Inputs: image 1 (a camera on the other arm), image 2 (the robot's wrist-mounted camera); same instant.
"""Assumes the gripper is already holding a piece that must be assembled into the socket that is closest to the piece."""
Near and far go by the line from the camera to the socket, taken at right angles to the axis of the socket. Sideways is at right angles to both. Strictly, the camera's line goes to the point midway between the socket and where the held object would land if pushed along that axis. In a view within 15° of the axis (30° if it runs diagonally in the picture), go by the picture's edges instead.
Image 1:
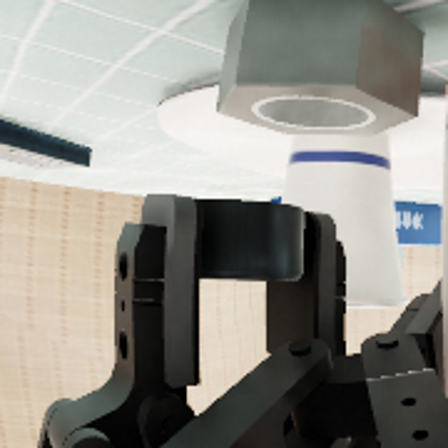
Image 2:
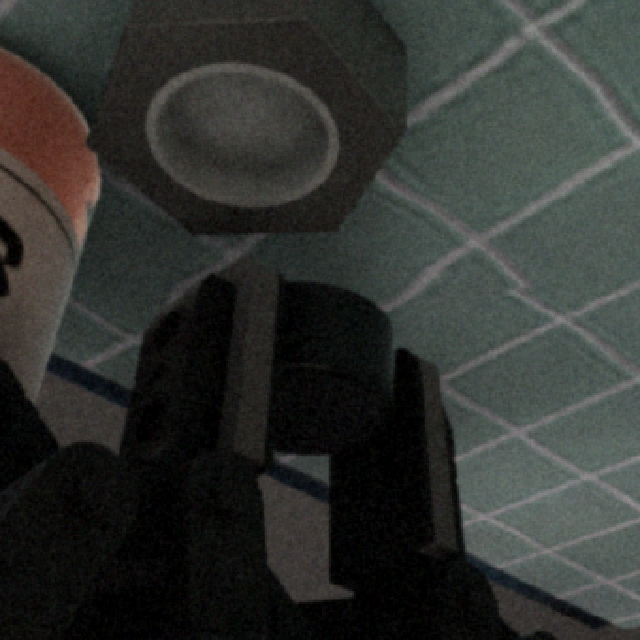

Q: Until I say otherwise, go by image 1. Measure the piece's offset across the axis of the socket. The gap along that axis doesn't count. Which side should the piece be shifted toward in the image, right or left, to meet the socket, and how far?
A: Right, 17.0 mm

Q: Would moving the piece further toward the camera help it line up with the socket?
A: No

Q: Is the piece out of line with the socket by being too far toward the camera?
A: Yes
